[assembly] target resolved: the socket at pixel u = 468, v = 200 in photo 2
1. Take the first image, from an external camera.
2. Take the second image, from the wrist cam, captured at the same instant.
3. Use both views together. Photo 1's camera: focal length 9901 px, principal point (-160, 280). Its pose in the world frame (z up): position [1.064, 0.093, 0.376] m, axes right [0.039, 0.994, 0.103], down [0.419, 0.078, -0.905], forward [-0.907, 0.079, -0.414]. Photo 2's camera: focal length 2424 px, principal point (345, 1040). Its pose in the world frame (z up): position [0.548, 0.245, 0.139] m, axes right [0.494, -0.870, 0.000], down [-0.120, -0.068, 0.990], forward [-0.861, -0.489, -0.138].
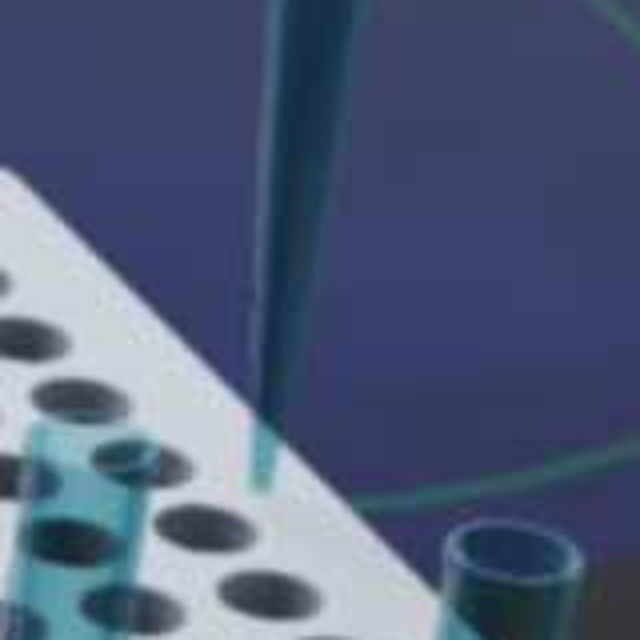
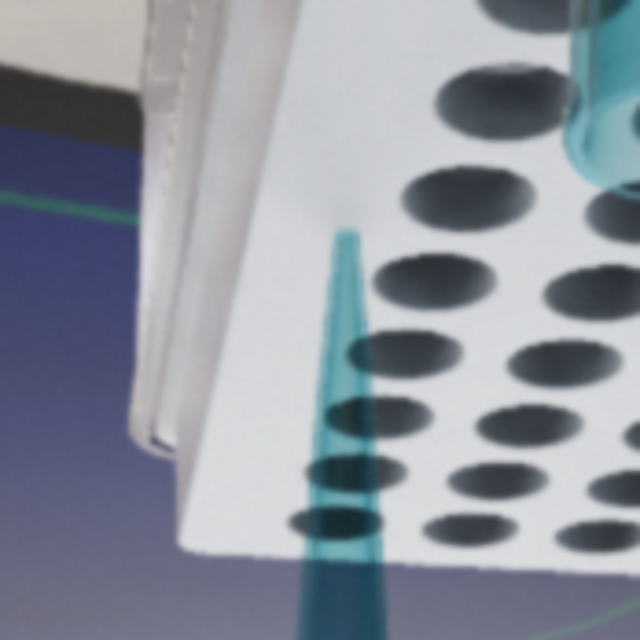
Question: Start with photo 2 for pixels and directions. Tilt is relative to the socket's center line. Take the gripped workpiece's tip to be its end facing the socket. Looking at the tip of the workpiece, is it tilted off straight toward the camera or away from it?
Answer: Toward

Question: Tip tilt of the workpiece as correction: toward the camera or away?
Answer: As correction, the tip should be tilted 2° away from the camera.

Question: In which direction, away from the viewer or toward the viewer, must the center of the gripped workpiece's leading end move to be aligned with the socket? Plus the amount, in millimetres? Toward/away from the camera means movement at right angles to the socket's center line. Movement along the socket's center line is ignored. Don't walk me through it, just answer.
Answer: 3 mm toward

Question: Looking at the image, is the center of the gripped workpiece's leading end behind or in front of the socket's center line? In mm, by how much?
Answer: 3 mm behind
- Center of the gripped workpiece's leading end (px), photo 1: (259, 490)
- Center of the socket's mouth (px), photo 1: (206, 528)
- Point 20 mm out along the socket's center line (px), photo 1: (240, 271)
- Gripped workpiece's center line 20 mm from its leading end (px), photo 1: (290, 230)
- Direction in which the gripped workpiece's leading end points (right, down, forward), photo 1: [-0.09, 0.92, 0.38]
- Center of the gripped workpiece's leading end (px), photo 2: (346, 233)
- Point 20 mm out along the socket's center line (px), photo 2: (471, 543)
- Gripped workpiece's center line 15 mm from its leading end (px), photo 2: (343, 486)
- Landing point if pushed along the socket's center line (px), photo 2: (346, 229)
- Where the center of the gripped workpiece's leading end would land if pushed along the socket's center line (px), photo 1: (259, 493)
